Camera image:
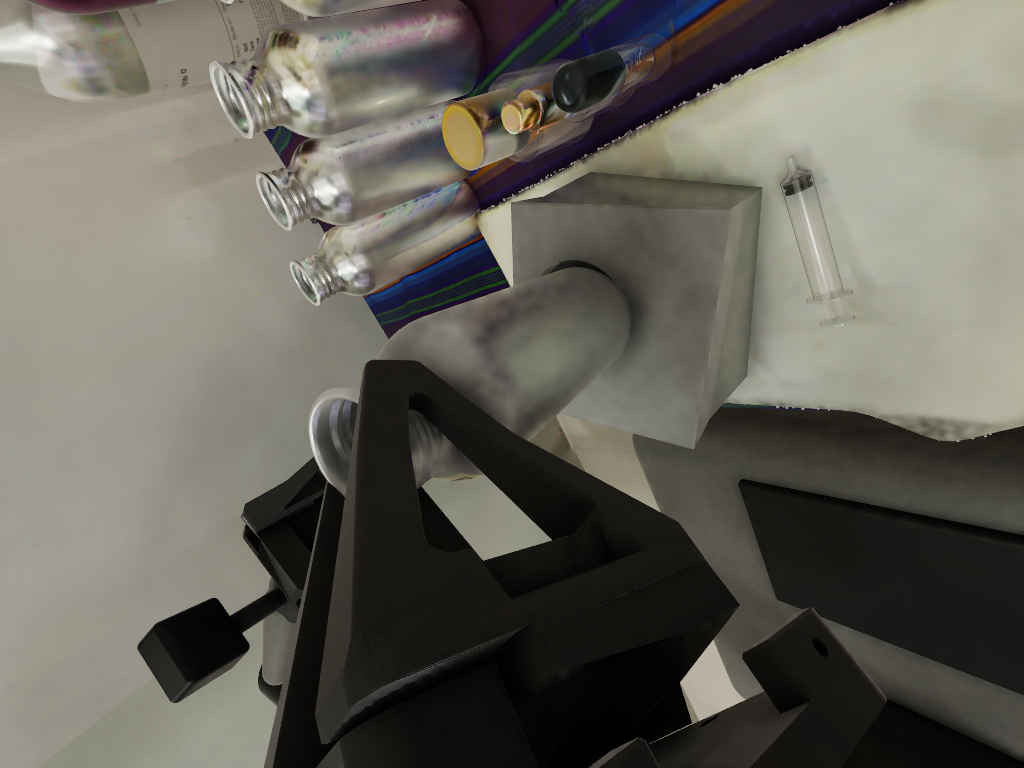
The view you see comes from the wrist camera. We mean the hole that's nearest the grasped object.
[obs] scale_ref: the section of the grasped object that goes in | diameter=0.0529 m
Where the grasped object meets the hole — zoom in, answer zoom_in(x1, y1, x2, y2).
zoom_in(320, 170, 740, 590)
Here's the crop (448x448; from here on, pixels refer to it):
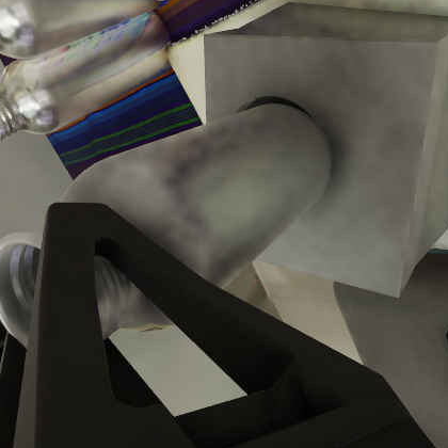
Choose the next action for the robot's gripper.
Swing the grasped object's back end 3° to the left and 4° toward the bottom of the picture, pivoting on its leading end. Shift the grasped object 7 mm to the left. Then push it straight in.
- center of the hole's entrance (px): [272, 152]
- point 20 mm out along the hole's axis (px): [253, 163]
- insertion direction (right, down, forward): [0.53, -0.38, 0.76]
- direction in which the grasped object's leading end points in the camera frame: [0.48, -0.34, 0.81]
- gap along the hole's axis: 9 mm
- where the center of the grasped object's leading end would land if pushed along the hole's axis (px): [285, 155]
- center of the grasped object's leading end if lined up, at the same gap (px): [264, 157]
